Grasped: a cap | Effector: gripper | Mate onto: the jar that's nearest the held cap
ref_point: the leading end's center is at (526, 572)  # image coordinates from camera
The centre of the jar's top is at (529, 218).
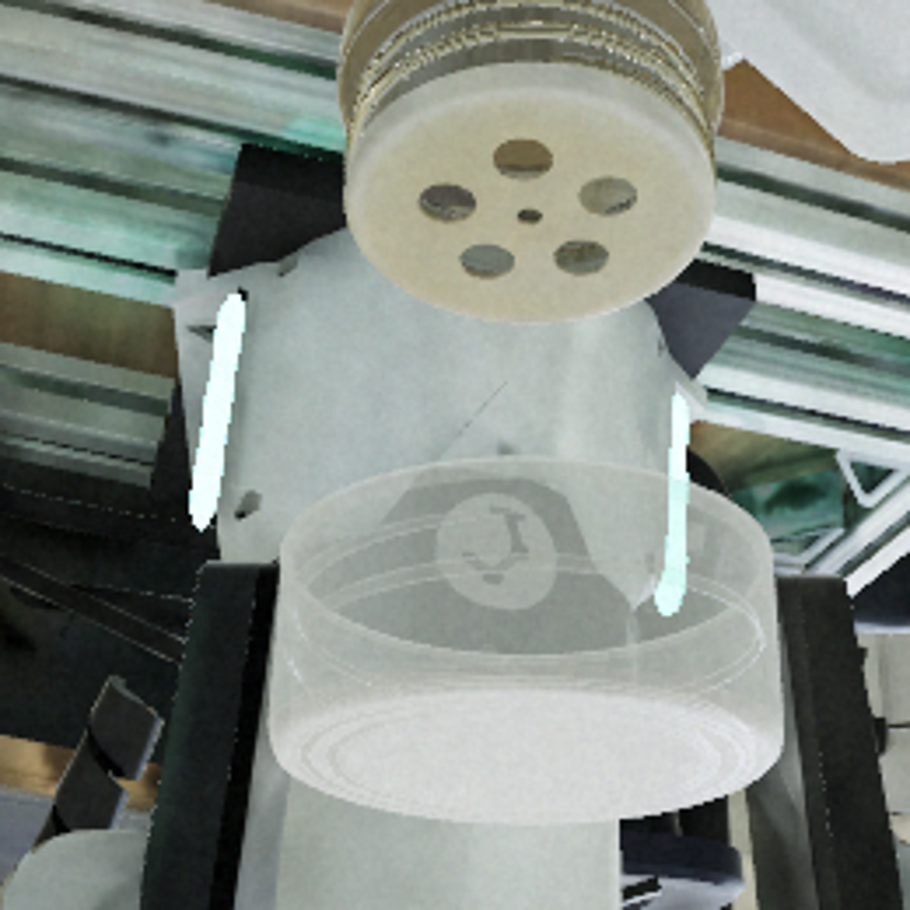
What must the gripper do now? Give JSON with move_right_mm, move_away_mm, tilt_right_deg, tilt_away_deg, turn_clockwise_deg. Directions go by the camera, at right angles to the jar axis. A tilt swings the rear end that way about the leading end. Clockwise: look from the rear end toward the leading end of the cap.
{"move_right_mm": 0.2, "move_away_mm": 0.0, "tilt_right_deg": 0, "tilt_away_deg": -3, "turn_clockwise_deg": 0}
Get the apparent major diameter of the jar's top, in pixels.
369
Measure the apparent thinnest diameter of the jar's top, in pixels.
242
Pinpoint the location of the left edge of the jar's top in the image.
(343, 219)
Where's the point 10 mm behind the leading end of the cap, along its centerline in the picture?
(525, 677)
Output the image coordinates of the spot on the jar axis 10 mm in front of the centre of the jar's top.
(529, 293)
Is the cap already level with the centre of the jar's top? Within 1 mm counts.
no
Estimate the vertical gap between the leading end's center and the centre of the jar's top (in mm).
41.3
